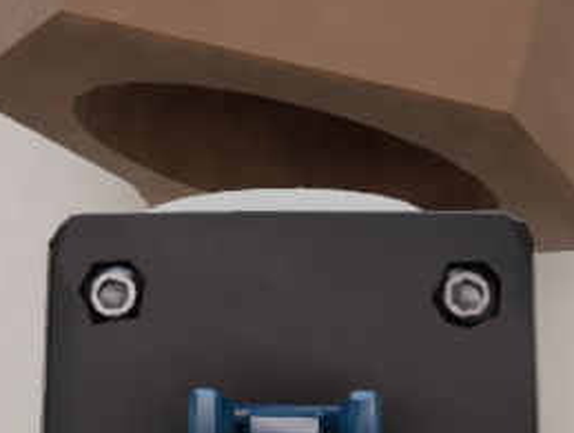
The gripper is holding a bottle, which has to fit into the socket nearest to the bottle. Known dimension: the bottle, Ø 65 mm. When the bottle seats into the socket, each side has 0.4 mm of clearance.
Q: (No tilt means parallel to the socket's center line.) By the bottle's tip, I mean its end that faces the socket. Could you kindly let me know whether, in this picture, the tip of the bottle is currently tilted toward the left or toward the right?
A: The tip is tilted toward the left.
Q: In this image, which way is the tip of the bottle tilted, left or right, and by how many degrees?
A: Left, 14 degrees
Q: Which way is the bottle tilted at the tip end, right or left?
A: Left
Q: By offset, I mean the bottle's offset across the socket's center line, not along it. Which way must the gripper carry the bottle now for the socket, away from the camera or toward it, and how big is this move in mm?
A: Toward the camera, 10.5 mm.
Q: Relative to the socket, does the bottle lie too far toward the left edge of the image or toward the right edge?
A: It lies too far toward the right edge.
